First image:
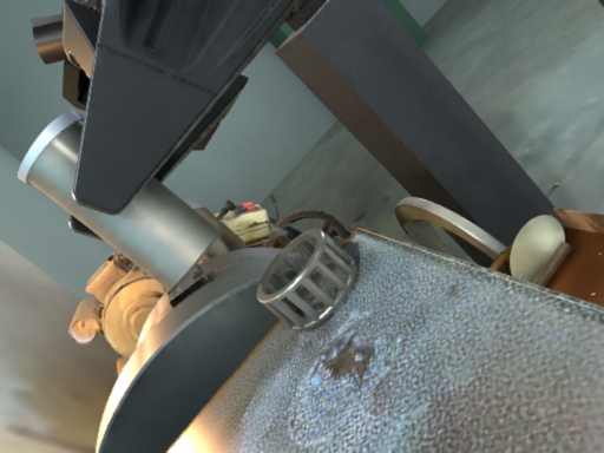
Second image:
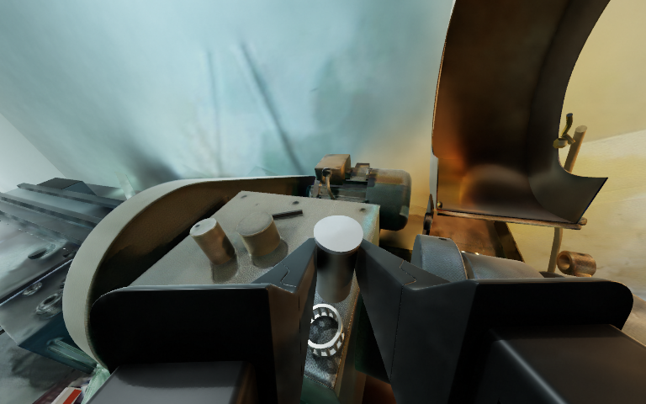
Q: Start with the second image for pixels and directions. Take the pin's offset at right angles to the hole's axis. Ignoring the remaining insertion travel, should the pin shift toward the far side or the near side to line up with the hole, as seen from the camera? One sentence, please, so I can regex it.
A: It should shift toward the near side.
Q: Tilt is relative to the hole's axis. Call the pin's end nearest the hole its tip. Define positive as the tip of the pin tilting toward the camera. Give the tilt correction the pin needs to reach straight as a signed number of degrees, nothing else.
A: 4
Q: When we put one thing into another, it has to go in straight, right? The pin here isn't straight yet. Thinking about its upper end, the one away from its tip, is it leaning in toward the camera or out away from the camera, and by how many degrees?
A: In toward the camera, 4 degrees.
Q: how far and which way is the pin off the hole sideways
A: 12.6 mm right
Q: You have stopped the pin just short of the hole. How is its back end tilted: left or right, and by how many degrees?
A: Right, 9°
